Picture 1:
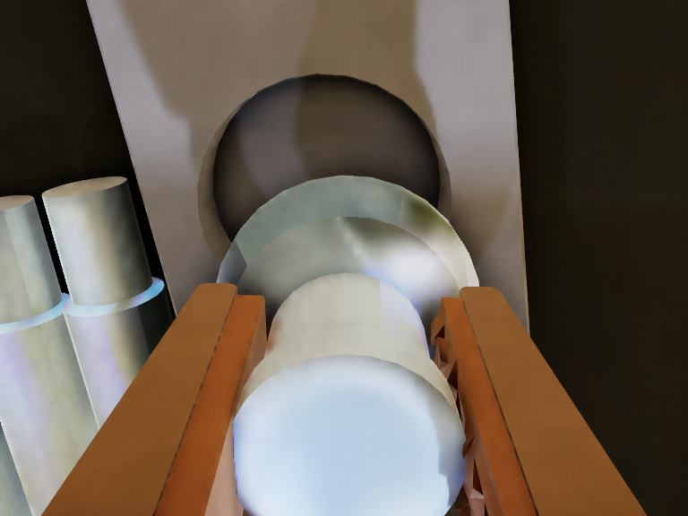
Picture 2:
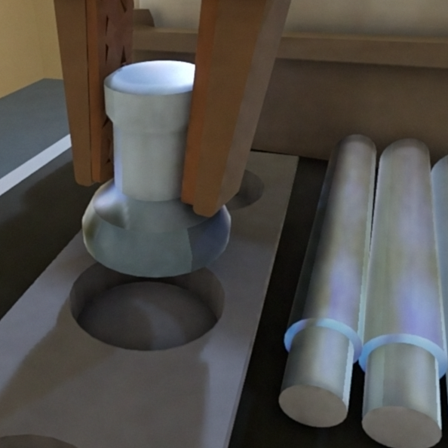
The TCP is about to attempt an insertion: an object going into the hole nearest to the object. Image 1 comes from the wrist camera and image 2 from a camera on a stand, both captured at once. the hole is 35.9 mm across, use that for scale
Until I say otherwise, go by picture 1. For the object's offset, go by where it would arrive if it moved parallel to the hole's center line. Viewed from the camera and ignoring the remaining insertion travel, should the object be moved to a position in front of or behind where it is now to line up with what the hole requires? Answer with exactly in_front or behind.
in_front
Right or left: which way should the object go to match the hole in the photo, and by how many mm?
Left, 3.5 mm
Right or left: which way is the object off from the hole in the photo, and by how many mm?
Right, 3.5 mm
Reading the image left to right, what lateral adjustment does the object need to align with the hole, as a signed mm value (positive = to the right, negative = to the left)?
-3.5 mm
